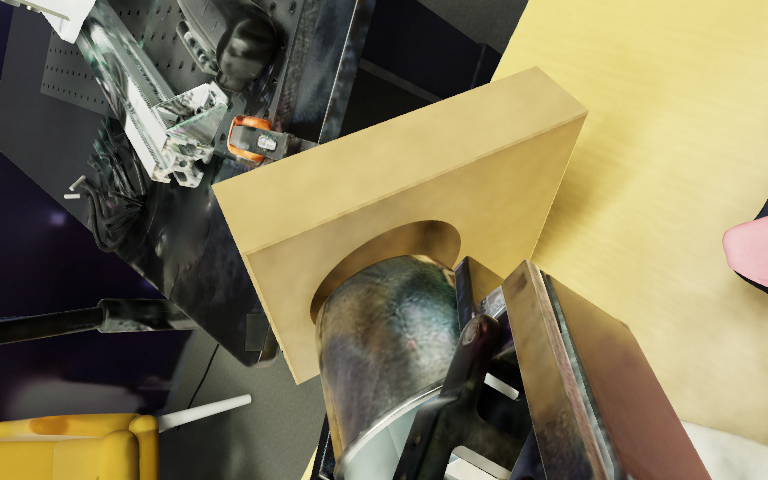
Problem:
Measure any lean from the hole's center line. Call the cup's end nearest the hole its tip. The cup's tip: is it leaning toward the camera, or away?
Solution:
away
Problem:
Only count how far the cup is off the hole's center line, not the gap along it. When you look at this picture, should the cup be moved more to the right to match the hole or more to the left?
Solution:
right
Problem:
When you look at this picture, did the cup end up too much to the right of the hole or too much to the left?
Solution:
left
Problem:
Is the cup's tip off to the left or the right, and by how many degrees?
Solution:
The right, 4°
